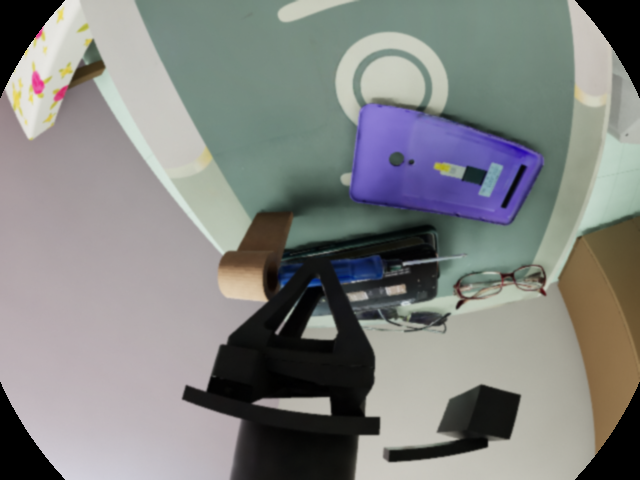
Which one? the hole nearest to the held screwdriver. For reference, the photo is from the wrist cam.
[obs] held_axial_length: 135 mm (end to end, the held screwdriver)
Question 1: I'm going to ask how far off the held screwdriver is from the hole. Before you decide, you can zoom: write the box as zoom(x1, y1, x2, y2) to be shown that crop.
zoom(230, 230, 360, 360)
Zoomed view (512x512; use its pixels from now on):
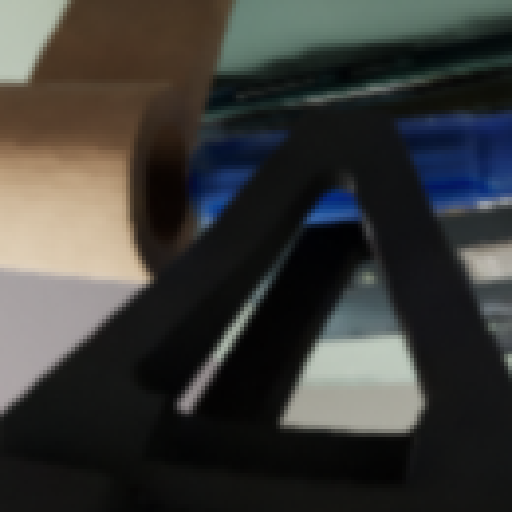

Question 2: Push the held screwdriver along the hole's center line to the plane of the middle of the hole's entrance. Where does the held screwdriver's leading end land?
[178, 184]

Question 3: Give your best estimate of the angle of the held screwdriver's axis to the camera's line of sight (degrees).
75°

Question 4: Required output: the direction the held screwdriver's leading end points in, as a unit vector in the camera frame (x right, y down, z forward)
[-0.99, 0.11, 0.07]

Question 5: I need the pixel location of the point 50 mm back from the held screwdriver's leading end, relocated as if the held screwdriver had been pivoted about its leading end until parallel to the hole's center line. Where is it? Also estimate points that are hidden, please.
[485, 194]

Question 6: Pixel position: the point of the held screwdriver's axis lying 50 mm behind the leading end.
[484, 157]

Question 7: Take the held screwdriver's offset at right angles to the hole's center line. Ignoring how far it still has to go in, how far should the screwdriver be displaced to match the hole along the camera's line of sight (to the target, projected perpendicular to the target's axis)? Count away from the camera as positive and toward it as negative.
-4.7 mm

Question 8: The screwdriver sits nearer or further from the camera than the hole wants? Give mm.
Further, 4.7 mm.

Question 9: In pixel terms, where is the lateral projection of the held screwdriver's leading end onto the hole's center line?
[183, 185]

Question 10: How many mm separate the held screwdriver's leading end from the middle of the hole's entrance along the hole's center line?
2.7 mm

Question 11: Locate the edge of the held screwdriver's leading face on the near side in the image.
[181, 184]

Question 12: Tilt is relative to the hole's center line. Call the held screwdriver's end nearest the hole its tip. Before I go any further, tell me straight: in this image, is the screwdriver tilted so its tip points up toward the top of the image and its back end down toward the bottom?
No

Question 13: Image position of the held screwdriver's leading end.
[193, 185]

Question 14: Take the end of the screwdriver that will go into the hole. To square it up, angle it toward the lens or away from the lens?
Away from the lens

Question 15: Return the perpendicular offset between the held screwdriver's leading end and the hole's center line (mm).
4.7 mm
